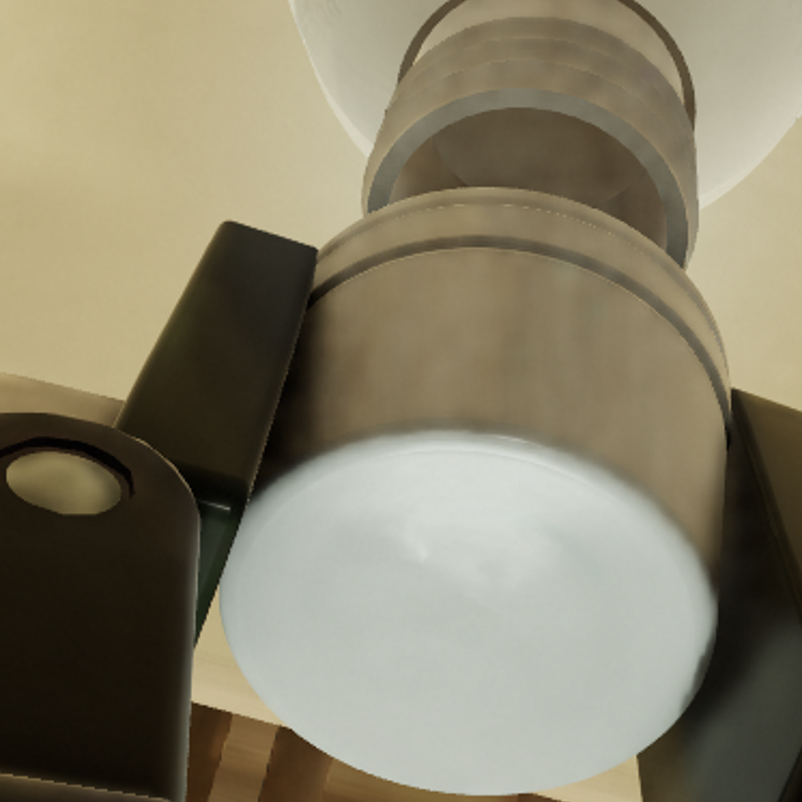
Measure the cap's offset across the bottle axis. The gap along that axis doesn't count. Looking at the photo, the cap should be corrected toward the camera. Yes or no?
Yes
